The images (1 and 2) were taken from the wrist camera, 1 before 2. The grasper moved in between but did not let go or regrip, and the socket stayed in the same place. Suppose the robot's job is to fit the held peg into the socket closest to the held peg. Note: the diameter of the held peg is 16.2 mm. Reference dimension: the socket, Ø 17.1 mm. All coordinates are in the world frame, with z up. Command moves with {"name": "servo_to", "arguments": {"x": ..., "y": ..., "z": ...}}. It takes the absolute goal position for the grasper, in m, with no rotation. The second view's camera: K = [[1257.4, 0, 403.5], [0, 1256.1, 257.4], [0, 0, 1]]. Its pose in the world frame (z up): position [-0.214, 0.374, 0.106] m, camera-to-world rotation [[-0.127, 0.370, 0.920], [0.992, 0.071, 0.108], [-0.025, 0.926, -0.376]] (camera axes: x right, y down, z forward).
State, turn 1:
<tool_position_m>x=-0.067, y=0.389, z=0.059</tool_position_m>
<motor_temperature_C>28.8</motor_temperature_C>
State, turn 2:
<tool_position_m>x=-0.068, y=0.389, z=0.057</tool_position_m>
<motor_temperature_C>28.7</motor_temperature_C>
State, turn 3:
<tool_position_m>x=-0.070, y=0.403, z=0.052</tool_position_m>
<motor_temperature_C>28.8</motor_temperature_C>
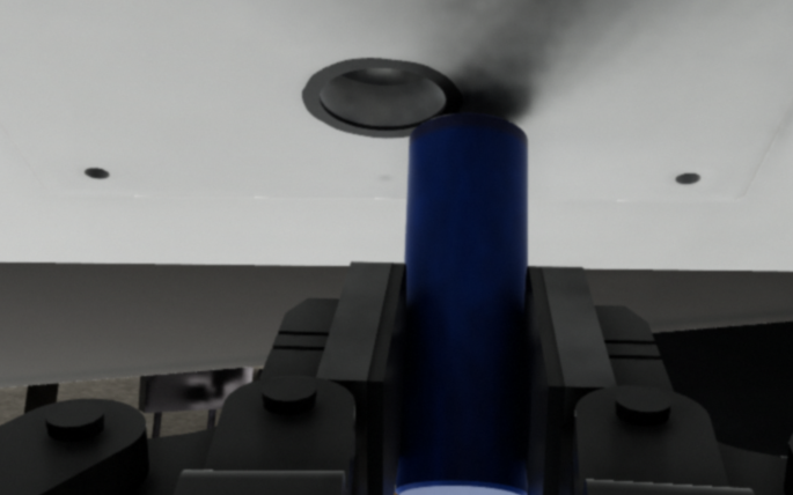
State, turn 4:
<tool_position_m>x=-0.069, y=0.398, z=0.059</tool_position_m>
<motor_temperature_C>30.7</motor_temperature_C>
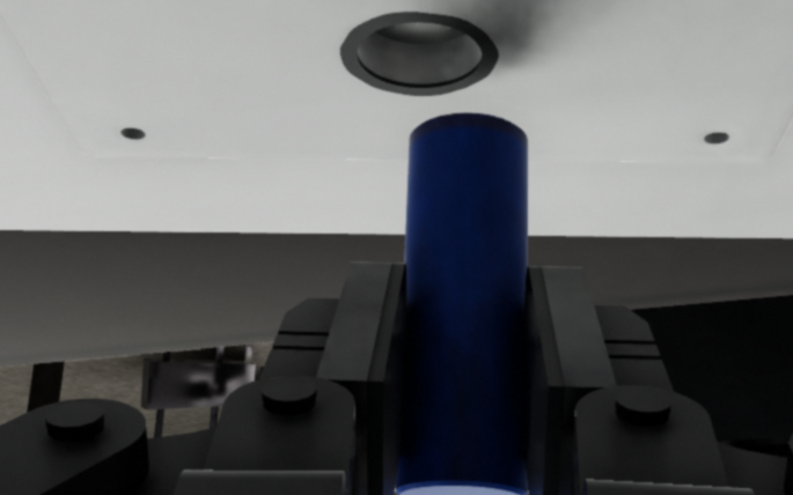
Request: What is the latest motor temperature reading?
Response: 30.7 C
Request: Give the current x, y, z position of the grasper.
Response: x=-0.069, y=0.398, z=0.059
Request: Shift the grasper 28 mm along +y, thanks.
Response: {"name": "servo_to", "arguments": {"x": -0.069, "y": 0.426, "z": 0.059}}
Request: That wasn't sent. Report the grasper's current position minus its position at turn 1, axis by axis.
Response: x=-0.002, y=0.009, z=0.000
